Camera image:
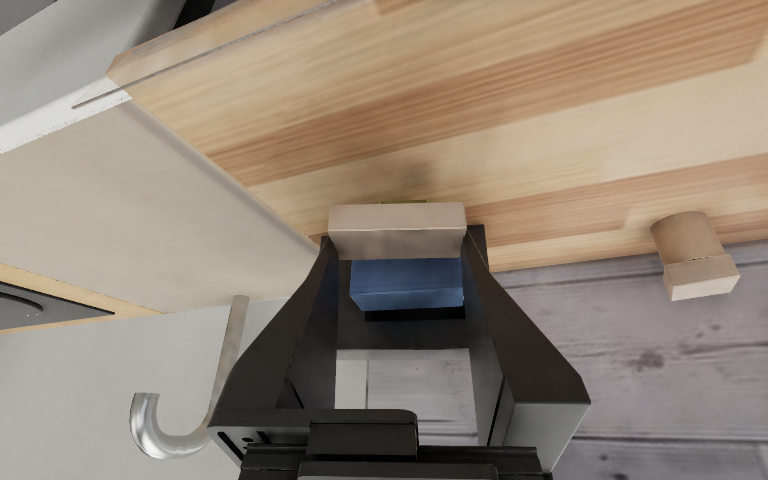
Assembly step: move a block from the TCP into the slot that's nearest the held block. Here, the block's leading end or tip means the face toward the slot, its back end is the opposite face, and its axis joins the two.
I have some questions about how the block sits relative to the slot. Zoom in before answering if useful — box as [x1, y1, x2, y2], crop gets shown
[300, 150, 520, 370]
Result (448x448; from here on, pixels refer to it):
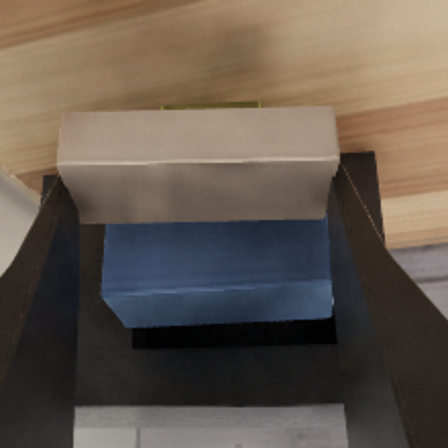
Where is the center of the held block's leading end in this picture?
(200, 197)
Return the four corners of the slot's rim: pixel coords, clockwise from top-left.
(133, 298), (343, 290), (348, 344), (131, 349)
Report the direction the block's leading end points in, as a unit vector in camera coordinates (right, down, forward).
[0.07, 0.49, 0.87]
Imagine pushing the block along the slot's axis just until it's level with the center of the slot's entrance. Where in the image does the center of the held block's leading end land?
(223, 259)
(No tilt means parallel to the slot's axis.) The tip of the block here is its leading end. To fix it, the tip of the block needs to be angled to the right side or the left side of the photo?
It needs to be angled to the right side.
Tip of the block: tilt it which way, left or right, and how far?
7° to the right
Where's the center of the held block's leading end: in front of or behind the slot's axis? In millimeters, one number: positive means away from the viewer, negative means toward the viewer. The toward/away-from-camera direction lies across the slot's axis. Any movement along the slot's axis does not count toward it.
18.6
